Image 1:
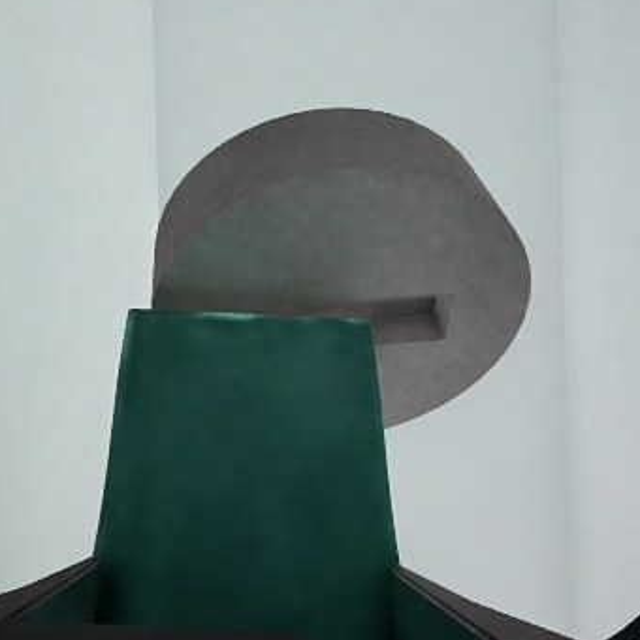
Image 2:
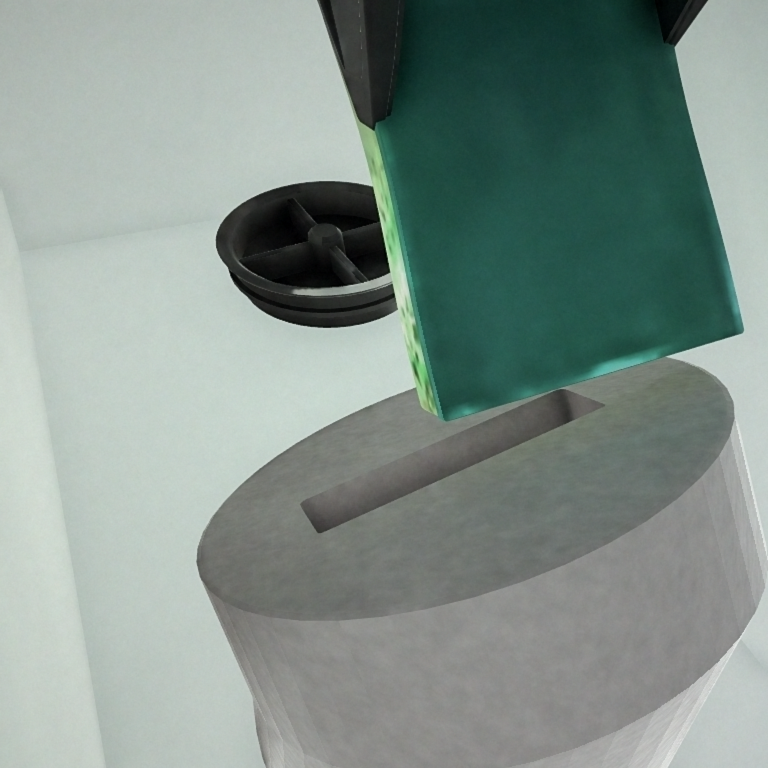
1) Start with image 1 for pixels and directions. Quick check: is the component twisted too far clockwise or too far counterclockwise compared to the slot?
clockwise
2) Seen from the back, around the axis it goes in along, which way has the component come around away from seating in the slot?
Clockwise
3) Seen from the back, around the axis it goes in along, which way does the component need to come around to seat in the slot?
Counterclockwise
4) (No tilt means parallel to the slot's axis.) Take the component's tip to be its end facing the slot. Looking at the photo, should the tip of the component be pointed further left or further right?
It should be pointed further left.
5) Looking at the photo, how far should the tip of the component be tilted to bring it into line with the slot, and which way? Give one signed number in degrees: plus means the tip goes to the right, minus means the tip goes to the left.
-7°
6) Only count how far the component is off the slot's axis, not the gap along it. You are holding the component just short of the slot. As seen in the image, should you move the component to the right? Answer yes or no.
Yes
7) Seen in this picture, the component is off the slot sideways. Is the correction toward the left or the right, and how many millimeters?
Toward the right, 28.4 mm
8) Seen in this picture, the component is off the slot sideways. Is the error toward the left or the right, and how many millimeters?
Toward the left, 28.4 mm
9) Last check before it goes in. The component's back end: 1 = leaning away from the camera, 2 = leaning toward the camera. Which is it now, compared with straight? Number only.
1
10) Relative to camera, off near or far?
Near
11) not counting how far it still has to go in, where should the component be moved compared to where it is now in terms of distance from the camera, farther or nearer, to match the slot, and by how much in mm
farther, 15.4 mm
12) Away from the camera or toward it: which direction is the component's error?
Toward the camera.
